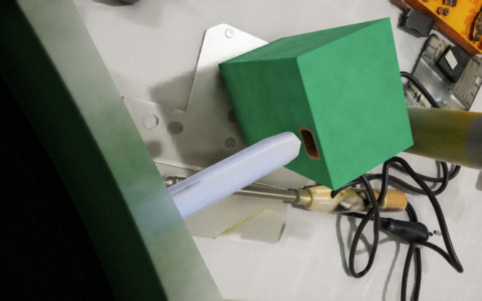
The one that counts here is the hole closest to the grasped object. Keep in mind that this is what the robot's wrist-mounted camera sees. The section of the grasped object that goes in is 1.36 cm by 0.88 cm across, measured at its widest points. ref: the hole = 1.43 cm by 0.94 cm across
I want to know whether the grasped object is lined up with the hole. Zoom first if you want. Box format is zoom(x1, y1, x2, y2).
zoom(200, 80, 350, 230)
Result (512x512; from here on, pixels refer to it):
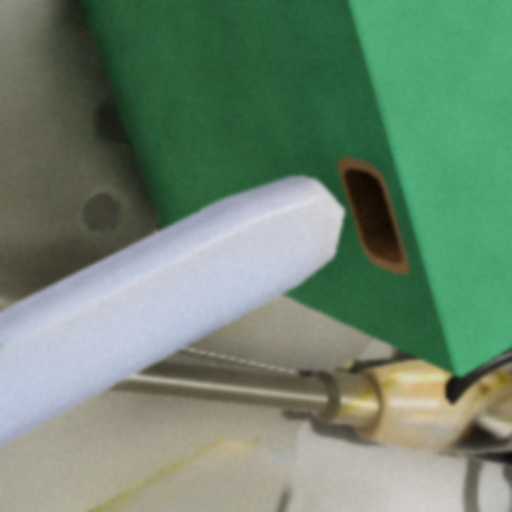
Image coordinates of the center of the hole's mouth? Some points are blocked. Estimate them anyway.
[373, 216]
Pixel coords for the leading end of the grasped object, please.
[332, 200]
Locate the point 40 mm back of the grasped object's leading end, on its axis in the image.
[66, 341]
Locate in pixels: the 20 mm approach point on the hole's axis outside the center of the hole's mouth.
[253, 278]
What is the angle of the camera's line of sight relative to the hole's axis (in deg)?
63°
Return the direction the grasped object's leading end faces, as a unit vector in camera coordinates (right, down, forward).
[0.85, -0.44, 0.28]
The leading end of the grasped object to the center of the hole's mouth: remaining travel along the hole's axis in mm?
8.4 mm
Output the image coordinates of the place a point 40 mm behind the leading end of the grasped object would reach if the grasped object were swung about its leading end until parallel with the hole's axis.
[64, 338]
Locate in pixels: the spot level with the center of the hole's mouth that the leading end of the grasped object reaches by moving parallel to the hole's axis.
[383, 174]
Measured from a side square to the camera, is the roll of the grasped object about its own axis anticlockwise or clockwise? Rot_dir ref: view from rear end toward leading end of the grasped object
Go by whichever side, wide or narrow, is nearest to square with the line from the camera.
clockwise
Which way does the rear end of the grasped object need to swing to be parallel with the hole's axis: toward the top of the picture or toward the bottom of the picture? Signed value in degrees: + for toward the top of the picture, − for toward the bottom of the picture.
1
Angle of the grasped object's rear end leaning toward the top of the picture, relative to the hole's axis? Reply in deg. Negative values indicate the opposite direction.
-1
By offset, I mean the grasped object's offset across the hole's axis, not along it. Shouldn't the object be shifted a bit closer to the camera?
No
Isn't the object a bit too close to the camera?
Yes
